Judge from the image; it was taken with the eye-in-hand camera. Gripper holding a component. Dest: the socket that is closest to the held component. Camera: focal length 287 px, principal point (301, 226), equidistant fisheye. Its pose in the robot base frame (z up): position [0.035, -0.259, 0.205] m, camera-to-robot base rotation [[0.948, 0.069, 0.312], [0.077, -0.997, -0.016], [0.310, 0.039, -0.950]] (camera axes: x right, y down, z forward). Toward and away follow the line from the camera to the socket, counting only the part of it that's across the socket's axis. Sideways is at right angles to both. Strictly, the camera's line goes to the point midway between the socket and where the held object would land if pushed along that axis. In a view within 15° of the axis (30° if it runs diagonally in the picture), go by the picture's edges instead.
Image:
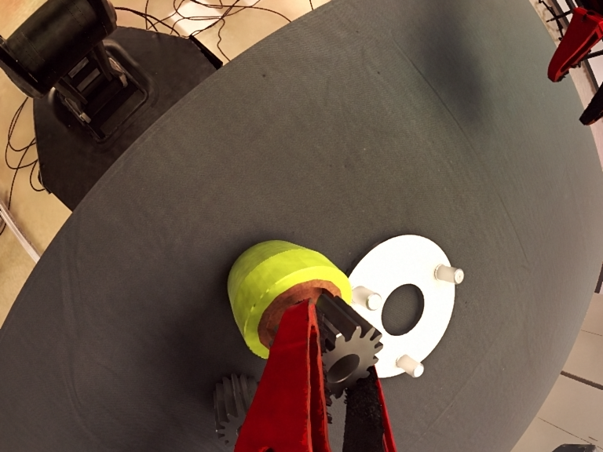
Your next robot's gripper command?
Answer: Tilt the component's rear end 2° to the left and 5° away from the viewer, pivoting on its leading end. Move the component 0.5 mm to the right and 18.0 mm away from the viewer. Then slide it straight in.
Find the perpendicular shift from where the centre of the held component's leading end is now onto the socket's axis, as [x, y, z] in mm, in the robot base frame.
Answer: [10.8, -12.2, -7.4]
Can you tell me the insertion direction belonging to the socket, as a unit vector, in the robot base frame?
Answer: [-0.22, 0.35, -0.91]
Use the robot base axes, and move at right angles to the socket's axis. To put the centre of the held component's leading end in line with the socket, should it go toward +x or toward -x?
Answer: +x
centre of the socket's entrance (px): (302, 318)
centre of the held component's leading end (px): (312, 332)
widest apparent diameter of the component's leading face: 91 px
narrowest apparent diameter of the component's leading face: 59 px
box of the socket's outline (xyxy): [266, 287, 335, 346]
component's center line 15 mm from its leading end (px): (329, 353)
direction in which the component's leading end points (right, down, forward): [-0.47, -0.32, 0.83]
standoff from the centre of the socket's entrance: 23.9 mm
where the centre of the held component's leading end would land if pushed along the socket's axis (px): (288, 302)
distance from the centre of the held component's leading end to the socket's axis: 18.0 mm
